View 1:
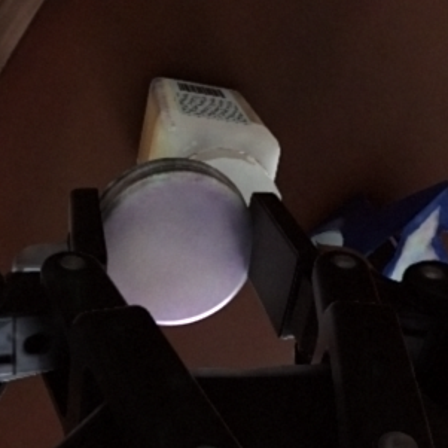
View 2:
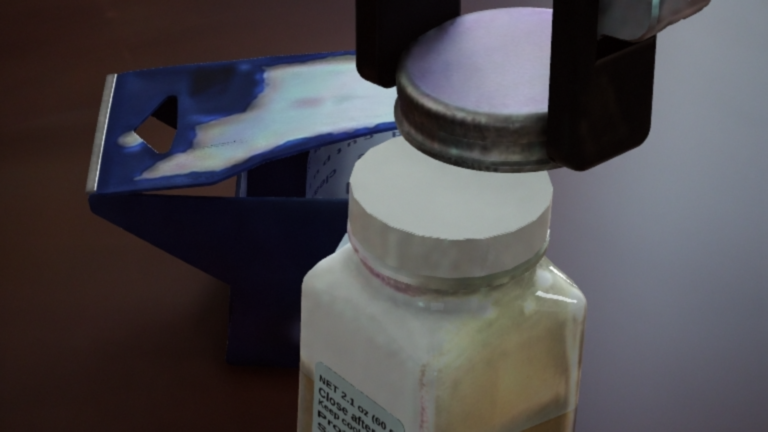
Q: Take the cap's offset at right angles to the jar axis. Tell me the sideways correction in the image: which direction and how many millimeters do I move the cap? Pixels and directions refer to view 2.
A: Left, 11.2 mm
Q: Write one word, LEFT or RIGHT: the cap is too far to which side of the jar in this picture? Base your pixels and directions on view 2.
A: RIGHT
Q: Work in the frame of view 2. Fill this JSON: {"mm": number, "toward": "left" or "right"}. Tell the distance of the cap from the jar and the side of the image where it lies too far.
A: {"mm": 11.2, "toward": "right"}
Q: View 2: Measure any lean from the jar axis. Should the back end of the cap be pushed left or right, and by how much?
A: Right, 5°
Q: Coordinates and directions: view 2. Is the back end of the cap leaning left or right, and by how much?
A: Left, 5°
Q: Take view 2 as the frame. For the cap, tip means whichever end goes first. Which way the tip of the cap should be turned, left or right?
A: It should be turned to the left.
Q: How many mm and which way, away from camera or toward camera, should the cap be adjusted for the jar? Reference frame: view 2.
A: 15.5 mm away from the camera.
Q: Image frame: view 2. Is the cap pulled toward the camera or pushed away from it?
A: pulled
